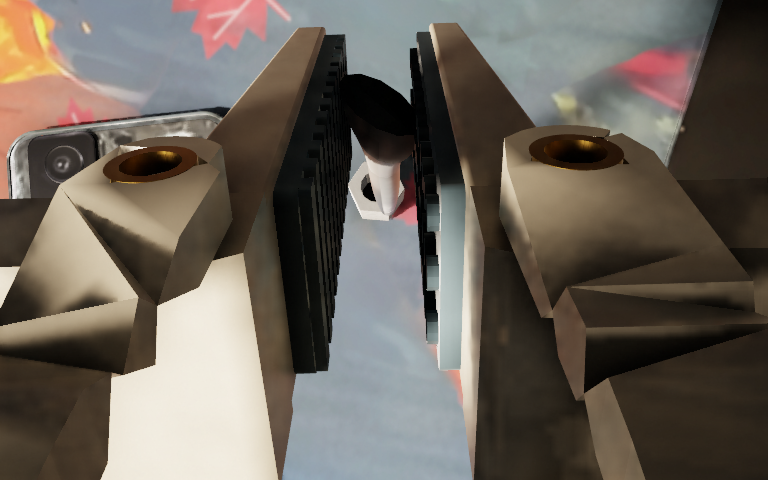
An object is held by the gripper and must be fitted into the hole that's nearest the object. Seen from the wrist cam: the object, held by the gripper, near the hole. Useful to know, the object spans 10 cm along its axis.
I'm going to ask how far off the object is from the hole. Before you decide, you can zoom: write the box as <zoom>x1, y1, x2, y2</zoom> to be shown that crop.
<zoom>320, 120, 490, 290</zoom>
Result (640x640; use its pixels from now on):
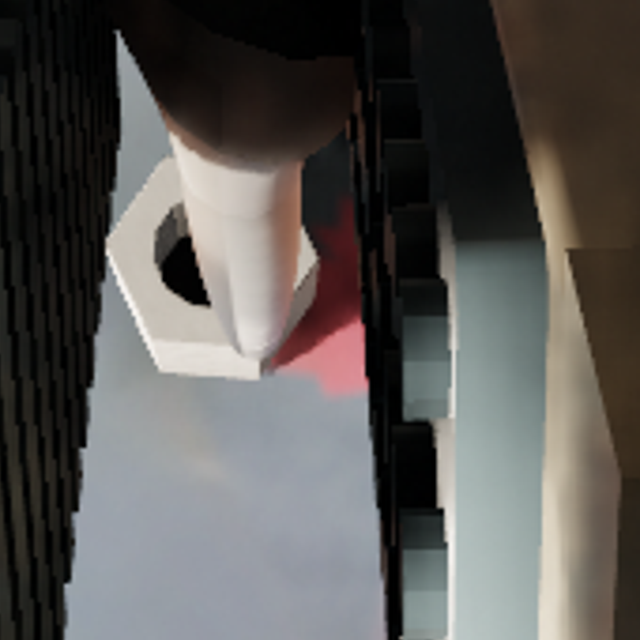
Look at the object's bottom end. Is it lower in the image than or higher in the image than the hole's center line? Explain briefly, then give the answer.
Lower end at (254, 335), hole at (211, 250)
Gap along the axis ≈ 18.2 mm
Pushed straight in, it lands at (254, 366)
Its miss has a component of 116.2 px down in the image
Scale that way ≈ 12.54 px/mm
Offset = 116.2 / 12.54 = 9.3 mm
=> Lower
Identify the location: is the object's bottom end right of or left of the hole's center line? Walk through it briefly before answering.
Lower end at (254, 335), hole at (211, 250)
Gap along the axis ≈ 18.2 mm
Pushed straight in, it lands at (254, 366)
Its miss has a component of 43.2 px right
Scale that way ≈ 12.66 px/mm
Offset = 43.2 / 12.66 = 3.4 mm
=> Right
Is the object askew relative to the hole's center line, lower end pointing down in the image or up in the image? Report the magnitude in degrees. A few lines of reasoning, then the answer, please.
Lower end at (254, 335)
50 mm back along its center line: (244, 210)
If it were straight, that would be at (251, 207)
The difference has a component of 3.7 px down in the image
At about 18.73 px/mm, that's 3.7 / 18.73 = 0.2 mm
Its tail end leans asin(0.2 / 50) = 0° that way
=> 0°
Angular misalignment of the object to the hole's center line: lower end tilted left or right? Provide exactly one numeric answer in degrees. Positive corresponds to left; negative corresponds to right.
0
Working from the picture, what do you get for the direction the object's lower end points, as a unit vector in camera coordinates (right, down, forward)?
[0.02, 0.09, 1.00]
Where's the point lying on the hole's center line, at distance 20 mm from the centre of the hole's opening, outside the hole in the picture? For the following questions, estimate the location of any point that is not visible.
(206, 203)
